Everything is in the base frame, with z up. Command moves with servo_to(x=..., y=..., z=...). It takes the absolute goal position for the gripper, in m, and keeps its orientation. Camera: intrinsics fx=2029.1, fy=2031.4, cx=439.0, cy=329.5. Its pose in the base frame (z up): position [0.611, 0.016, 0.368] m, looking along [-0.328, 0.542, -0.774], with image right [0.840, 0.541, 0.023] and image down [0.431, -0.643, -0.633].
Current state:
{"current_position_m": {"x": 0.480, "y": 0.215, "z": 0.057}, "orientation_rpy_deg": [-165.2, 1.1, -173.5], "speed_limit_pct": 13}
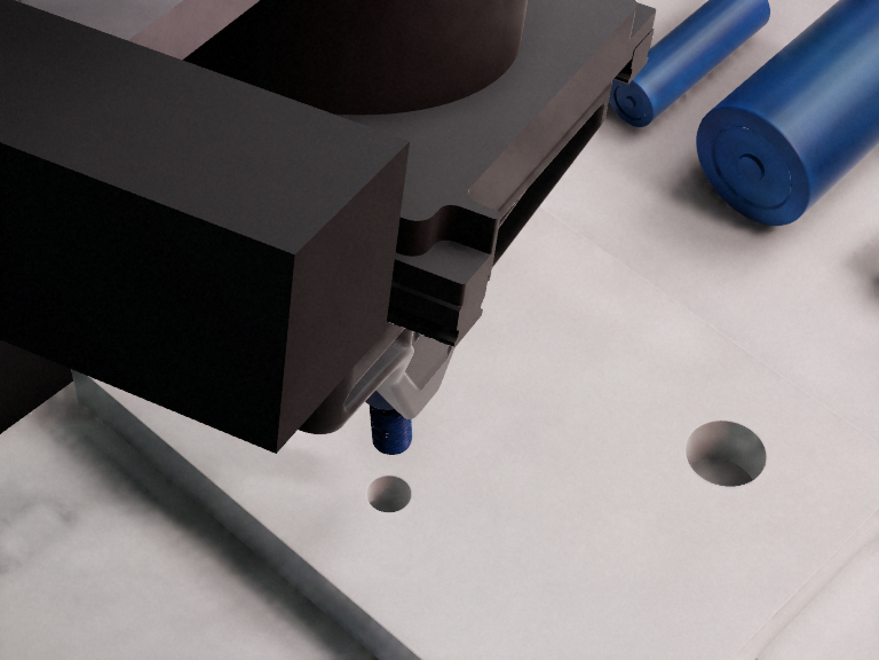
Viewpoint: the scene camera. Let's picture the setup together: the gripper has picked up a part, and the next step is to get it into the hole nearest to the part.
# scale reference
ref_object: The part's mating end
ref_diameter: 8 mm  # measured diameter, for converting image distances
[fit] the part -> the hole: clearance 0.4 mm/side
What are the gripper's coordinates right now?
{"x": 0.480, "y": 0.215, "z": 0.057}

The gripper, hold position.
servo_to(x=0.480, y=0.215, z=0.057)

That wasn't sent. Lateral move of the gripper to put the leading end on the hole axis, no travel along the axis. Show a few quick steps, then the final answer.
Now at {"x": 0.480, "y": 0.215, "z": 0.057}
Move by {"x": 0.000, "y": -0.002, "z": 0.000}
x: 0.480 + 0.000 = 0.480
y: 0.215 - 0.002 = 0.213
z: 0.057 + 0.000 = 0.057
Final answer: servo_to(x=0.480, y=0.213, z=0.057)
